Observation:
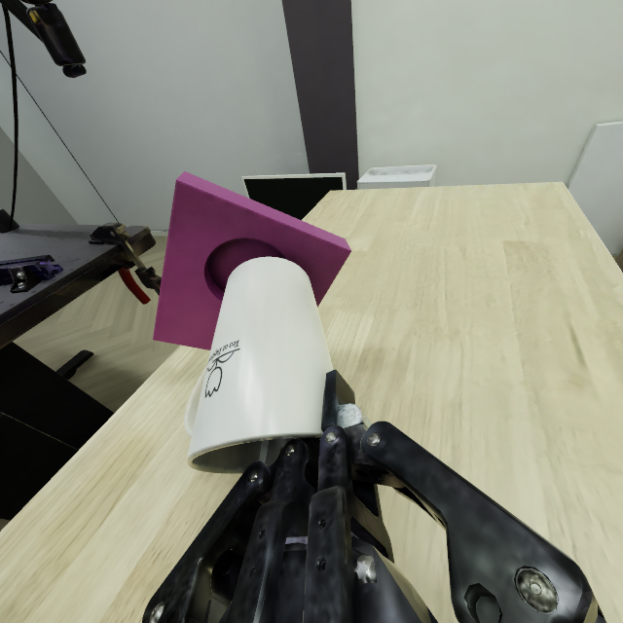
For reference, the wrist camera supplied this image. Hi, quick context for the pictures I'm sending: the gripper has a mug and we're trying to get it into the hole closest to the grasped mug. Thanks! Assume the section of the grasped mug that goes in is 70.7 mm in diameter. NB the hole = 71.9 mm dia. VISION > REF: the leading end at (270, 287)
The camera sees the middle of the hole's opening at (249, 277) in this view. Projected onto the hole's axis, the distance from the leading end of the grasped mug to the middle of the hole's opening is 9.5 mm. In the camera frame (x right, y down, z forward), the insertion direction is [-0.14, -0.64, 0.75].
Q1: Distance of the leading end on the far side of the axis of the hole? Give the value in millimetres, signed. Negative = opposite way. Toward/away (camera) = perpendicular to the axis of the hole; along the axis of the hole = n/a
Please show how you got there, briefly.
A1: Leading end at (270, 287), hole at (249, 277)
Gap along the axis ≈ 9.5 mm
Pushed straight in, it lands at (270, 280)
Its miss has a component of 2.1 px away from the camera
Scale that way ≈ 0.98 px/mm
Offset = 2.1 / 0.98 = 2.1 mm
=> 2.1
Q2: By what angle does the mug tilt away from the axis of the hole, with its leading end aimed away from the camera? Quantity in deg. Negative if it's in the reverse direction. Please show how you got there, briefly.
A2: Leading end at (270, 287)
50 mm back along its center line: (270, 336)
If it were straight, that would be at (271, 328)
The difference has a component of 9.8 px away from the camera
At about 1.01 px/mm, that's 9.8 / 1.01 = 9.7 mm
Its tail end leans asin(9.7 / 50) = 11° that way, so its leading end points towards the camera
=> -11
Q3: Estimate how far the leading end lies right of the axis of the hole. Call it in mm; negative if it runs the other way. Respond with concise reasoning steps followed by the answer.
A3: Leading end at (270, 287), hole at (249, 277)
Gap along the axis ≈ 9.5 mm
Pushed straight in, it lands at (270, 280)
Its miss has a component of 21.0 px right
Scale that way ≈ 1.18 px/mm
Offset = 21.0 / 1.18 = 17.8 mm
=> 17.8
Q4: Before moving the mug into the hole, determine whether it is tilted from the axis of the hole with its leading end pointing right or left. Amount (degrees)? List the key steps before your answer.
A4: Leading end at (270, 287)
50 mm back along its center line: (270, 336)
If it were straight, that would be at (271, 328)
The difference has a component of 0.7 px left
At about 1.42 px/mm, that's 0.7 / 1.42 = 0.5 mm
Its tail end leans asin(0.5 / 50) = 1° that way, so its leading end points right
=> Right, 1°
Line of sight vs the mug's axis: 46°
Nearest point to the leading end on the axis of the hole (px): (248, 284)
